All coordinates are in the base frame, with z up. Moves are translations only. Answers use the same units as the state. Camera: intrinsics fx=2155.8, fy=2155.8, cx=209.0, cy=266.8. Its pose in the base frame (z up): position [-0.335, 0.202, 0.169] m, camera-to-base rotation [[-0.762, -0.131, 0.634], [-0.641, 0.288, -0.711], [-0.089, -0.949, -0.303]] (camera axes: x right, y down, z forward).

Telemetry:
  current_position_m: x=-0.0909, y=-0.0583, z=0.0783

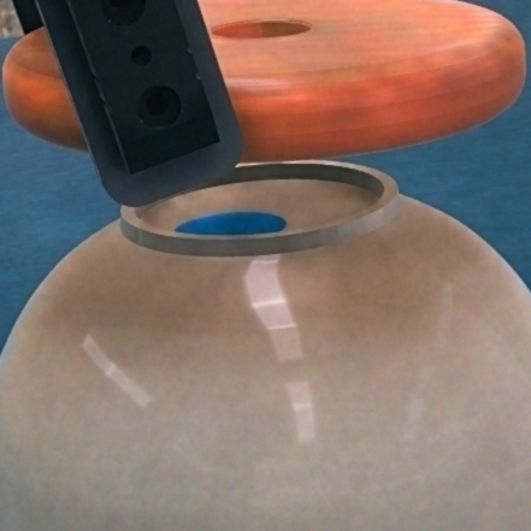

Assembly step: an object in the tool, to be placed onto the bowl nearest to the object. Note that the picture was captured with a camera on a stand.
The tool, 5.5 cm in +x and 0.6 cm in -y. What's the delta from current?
x=0.0550, y=-0.0060, z=0.0000
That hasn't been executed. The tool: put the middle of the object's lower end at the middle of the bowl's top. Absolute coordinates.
x=-0.0792, y=-0.0684, z=0.0582
